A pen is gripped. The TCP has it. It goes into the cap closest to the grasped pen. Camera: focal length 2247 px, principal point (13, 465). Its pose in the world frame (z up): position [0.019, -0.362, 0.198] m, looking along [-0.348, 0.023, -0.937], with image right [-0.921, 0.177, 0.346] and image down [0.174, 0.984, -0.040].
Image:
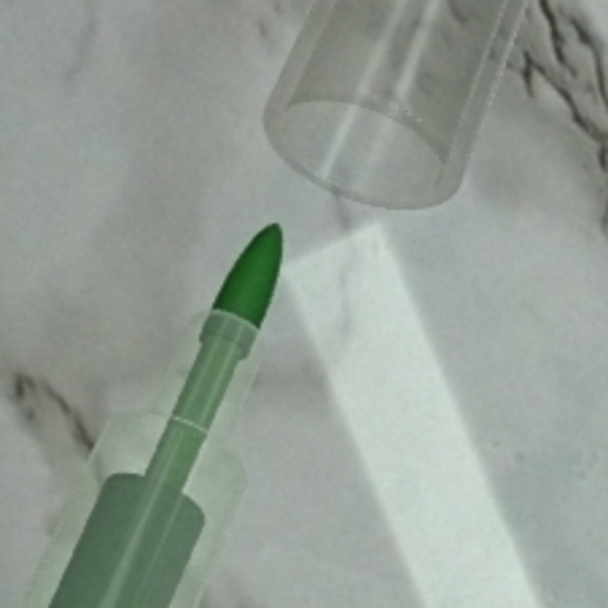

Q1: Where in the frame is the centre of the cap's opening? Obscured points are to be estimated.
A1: (359, 152)

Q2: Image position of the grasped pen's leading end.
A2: (277, 223)

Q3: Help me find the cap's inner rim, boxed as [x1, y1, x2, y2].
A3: [279, 101, 440, 199]

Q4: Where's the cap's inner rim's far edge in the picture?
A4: (343, 188)

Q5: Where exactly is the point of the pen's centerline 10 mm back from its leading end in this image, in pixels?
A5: (202, 393)

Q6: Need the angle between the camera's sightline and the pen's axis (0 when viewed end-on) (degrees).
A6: 63

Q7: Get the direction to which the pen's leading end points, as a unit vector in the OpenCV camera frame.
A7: [0.40, -0.86, 0.32]

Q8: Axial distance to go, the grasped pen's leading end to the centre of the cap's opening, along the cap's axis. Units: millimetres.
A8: 4.4 mm

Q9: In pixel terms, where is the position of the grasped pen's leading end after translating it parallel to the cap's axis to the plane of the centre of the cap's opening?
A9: (307, 151)

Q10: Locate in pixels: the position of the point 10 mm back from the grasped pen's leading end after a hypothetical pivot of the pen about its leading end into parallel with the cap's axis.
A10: (205, 395)

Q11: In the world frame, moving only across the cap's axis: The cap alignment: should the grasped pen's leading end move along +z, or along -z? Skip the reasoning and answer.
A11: +z

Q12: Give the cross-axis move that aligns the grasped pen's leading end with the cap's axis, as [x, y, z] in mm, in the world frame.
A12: [-1.4, 0.7, 2.8]

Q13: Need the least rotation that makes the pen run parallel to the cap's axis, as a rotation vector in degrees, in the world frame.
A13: [-1, 0, 1]

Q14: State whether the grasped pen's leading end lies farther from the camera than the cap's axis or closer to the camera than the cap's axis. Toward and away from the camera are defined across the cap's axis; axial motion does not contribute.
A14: farther

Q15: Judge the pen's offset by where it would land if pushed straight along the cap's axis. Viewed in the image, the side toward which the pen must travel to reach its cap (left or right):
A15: Right

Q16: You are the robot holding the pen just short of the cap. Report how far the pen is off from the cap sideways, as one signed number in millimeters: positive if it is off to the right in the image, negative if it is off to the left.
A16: -2.4 mm

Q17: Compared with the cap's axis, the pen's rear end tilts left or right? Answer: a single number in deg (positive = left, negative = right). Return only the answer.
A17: 1
